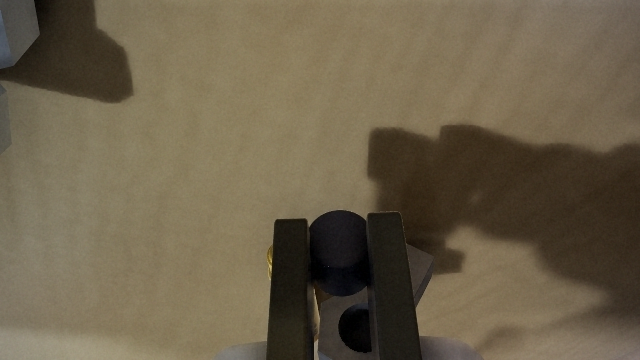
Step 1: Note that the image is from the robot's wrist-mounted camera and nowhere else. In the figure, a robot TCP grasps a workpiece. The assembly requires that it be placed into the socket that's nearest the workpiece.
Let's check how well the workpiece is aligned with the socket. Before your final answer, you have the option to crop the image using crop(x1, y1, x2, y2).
crop(240, 150, 450, 360)
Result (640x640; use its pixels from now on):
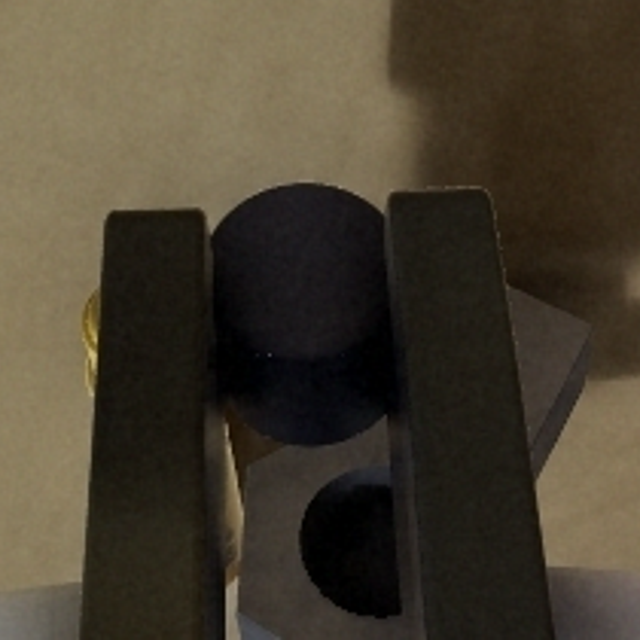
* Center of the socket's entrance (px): [378, 539]
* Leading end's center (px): [310, 356]
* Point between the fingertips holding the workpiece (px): [301, 277]
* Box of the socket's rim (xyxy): [299, 466, 457, 617]
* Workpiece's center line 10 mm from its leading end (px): [305, 296]
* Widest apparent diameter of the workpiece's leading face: 192 px
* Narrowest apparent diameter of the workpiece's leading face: 173 px
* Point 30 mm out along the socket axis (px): [373, 391]
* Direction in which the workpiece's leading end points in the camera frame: [0.08, 0.61, 0.79]
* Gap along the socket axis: 42 mm
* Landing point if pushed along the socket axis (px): [330, 572]
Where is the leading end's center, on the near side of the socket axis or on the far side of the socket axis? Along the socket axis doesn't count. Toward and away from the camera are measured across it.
Near side
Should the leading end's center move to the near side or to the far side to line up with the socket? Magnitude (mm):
Far side, 3 mm
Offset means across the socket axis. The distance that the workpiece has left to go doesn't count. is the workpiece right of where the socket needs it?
no
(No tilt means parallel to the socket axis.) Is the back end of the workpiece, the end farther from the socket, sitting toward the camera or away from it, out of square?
Toward the camera
